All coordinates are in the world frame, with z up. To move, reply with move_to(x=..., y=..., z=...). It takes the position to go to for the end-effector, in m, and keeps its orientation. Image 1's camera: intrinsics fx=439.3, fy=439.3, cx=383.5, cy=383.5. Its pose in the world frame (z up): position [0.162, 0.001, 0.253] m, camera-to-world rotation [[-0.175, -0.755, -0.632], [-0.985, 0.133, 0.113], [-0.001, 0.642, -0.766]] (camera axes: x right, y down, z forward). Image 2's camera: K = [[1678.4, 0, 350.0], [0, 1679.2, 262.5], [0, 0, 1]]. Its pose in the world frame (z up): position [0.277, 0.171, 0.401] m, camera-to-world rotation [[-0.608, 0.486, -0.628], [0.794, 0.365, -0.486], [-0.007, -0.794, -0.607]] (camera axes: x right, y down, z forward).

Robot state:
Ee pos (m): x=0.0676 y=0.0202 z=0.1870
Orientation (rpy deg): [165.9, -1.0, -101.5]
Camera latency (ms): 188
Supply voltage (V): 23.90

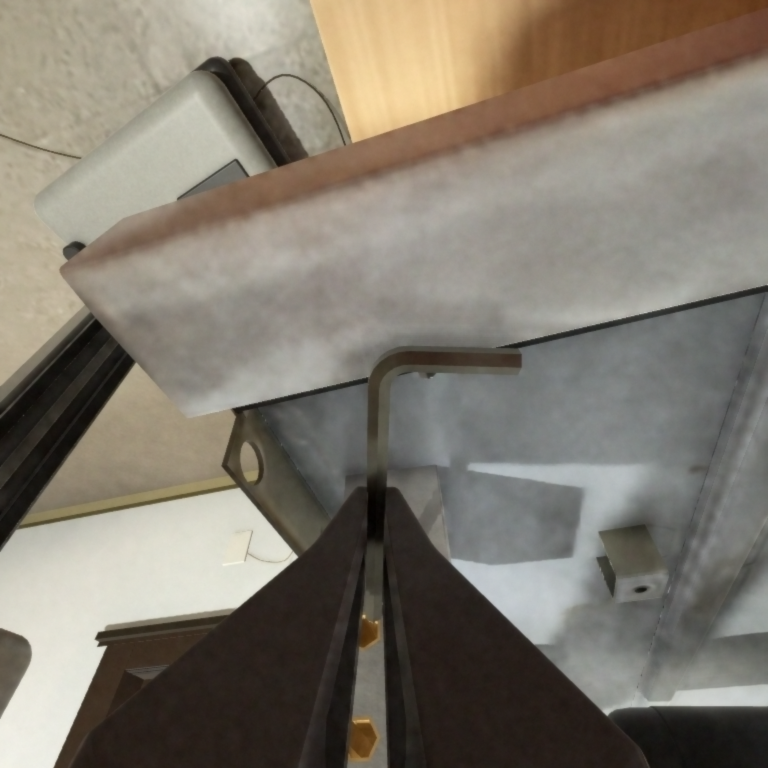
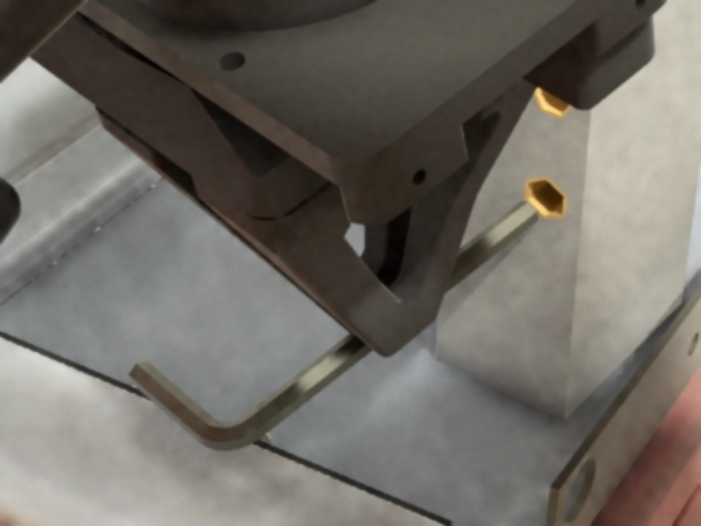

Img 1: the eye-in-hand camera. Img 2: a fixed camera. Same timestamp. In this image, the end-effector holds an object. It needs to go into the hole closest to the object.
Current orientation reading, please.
[165.9, -1.0, -101.5]
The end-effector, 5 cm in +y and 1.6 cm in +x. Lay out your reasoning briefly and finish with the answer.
Now at x=0.0676 y=0.0202 z=0.1870
Move by x=0.0160 y=0.0500 z=0.0000
x: 0.0676 + 0.0160 = 0.0836
y: 0.0202 + 0.0500 = 0.0702
z: 0.1870 + 0.0000 = 0.1870
Answer: move_to(x=0.0836, y=0.0702, z=0.1870)
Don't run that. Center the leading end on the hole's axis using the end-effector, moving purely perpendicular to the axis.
move_to(x=0.0676, y=0.0232, z=0.1911)
